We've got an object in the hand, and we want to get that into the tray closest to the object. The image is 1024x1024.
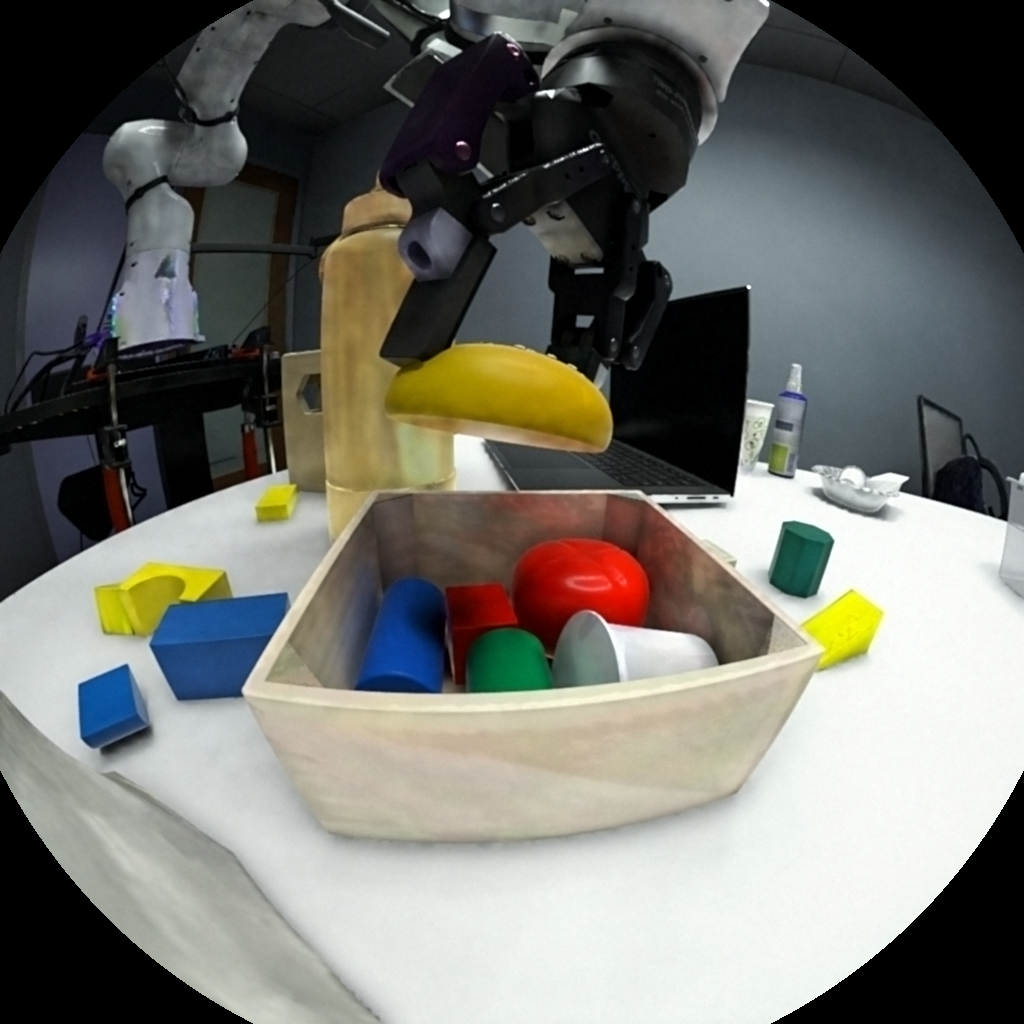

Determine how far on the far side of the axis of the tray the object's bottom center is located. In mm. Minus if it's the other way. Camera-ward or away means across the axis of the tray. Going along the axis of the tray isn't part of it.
1.0
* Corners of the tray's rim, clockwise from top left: (379, 492), (636, 493), (809, 644), (263, 681)
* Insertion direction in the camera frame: [-0.04, 0.94, 0.34]
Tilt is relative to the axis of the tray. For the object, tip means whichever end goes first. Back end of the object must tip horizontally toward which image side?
Left
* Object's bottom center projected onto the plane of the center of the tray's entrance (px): (492, 546)
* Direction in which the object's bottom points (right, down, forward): [-0.16, 0.98, 0.12]
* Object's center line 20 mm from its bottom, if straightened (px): (497, 365)
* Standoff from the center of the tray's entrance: 35.7 mm
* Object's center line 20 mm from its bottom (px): (506, 368)
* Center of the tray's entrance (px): (533, 549)
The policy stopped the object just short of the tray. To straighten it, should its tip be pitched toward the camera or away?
Its tip should be pitched away from the camera.
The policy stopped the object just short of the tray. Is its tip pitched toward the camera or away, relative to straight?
Its tip is pitched toward the camera.
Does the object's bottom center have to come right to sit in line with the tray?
Yes
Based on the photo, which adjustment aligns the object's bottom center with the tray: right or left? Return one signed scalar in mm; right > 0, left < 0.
13.0
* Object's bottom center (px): (495, 434)
